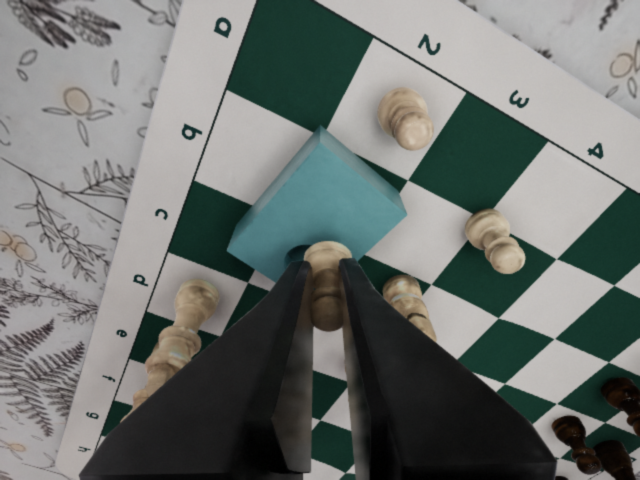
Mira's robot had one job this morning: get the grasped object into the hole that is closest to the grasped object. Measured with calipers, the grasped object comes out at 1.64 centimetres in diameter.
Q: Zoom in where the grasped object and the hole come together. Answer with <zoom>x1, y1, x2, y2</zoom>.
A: <zoom>230, 140, 440, 350</zoom>
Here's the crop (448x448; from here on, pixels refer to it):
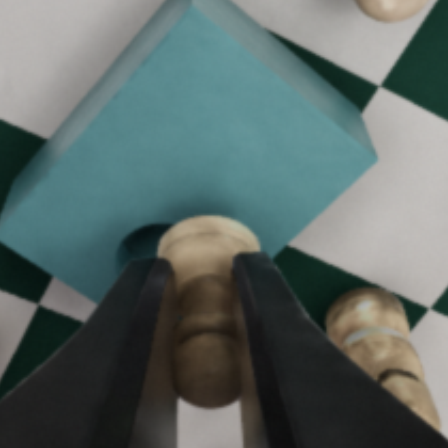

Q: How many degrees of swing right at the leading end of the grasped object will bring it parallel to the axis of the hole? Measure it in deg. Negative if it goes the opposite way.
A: +0.2

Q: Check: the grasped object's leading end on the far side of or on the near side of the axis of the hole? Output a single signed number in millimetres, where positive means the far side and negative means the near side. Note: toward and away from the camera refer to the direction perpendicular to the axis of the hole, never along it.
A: -10

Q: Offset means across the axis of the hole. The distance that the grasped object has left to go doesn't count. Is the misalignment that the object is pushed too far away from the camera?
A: No

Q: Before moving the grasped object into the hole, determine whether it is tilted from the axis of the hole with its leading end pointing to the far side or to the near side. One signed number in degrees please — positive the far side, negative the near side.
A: -9.8

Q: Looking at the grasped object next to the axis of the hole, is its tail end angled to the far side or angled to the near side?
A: Far side

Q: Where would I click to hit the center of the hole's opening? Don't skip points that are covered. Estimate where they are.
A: (163, 264)

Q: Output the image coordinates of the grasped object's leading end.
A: (209, 252)

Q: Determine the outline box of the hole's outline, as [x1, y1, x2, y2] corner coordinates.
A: [114, 223, 211, 303]

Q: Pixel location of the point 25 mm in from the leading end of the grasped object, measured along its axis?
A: (210, 378)

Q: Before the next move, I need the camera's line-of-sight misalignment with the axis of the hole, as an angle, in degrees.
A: 34.9°

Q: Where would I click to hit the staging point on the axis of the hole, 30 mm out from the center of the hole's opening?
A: (156, 381)

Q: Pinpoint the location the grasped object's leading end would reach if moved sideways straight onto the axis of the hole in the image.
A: (160, 301)

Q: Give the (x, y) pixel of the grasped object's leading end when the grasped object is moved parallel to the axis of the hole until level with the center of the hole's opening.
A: (208, 217)
